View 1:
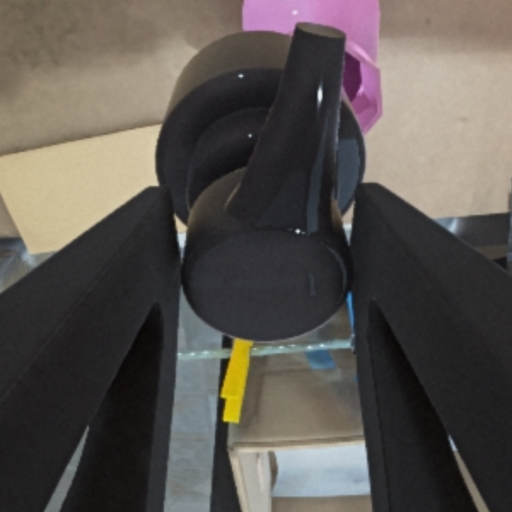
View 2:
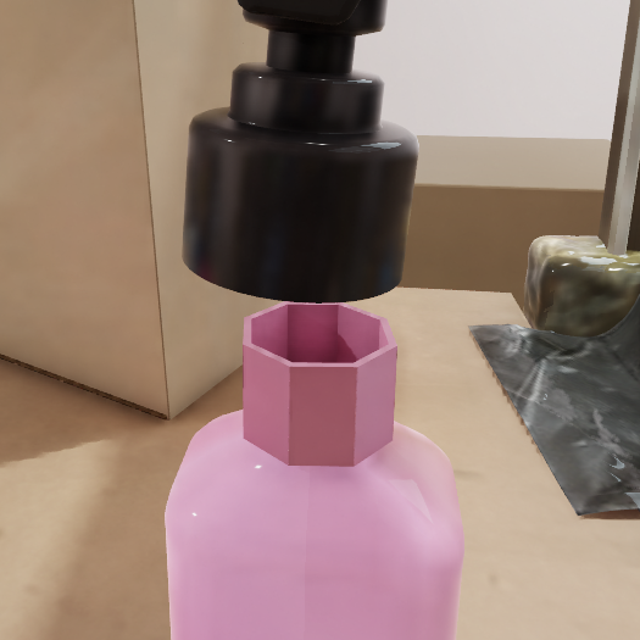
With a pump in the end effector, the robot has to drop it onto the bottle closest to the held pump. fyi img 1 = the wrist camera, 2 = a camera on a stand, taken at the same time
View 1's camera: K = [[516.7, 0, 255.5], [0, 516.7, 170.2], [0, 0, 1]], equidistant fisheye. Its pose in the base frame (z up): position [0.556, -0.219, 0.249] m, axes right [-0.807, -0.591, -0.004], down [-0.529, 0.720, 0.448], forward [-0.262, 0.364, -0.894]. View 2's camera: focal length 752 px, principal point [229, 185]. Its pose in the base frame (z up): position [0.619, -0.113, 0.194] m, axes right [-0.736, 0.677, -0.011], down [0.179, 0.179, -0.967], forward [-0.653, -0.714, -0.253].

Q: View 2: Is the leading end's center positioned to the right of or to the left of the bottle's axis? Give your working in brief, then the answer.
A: Leading end at [291, 259], bottle at [317, 330]
Gap along the axis ≈ 19.8 mm
Pushed straight on, it lands at [289, 370]
Its miss has a component of 26.9 px to the left
Scale that way ≈ 5.68 px/mm
Offset = 26.9 / 5.68 = 4.7 mm
Final answer: Left
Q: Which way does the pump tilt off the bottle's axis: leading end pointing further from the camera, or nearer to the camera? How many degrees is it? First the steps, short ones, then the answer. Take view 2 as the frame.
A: If it were straight, the pump would be seen about 70° from end-on
It's seen about 71° from end-on
Its rear end leans 71 - 70 = 1° further from the camera, so its leading end points nearer to the camera
Final answer: Nearer, 1°
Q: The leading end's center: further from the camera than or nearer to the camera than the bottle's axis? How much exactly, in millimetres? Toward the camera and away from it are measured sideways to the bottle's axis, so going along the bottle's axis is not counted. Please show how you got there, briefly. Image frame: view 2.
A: View 2: leading end at [291, 259], bottle at [317, 330]
View 1: leading end at [258, 115], bottle at [324, 100]
Let g be the gap along the axis, d the offset away from view 2's camera, and s the offset to the right in view 2
s ≈ -4.7 mm
In view 2 it looks 11.1 mm out along the axis: 0.9 g + 0.43 d + 0.01 s = 11.1
In view 1 it looks -13.5 mm across the axis (right is positive): 0.96 d - 0.29 s = -13.5
Solving: g = 19.8 mm, d = -15.5 mm
Final answer: Nearer, 15.5 mm
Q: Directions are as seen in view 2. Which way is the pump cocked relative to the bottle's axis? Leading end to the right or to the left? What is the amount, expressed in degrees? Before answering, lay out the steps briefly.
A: Leading end at [291, 259]
30 mm back along its center line: [308, 72]
If it were straight, that would be at [293, 72]
The difference has a component of 15.4 px to the right
At about 6.65 px/mm, that's 15.4 / 6.65 = 2.3 mm
Its rear end leans asin(2.3 / 30) = 4° that way, so its leading end points to the left
Final answer: Left, 4°
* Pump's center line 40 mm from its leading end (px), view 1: [265, 242]
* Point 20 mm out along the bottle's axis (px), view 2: [319, 228]
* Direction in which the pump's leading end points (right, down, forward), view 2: [-0.07, 0.97, 0.24]
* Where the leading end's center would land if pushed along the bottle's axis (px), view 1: [258, 86]
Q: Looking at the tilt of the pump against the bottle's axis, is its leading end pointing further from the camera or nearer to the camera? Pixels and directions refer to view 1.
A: Nearer
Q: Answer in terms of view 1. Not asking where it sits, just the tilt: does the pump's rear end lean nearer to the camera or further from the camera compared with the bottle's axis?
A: Further
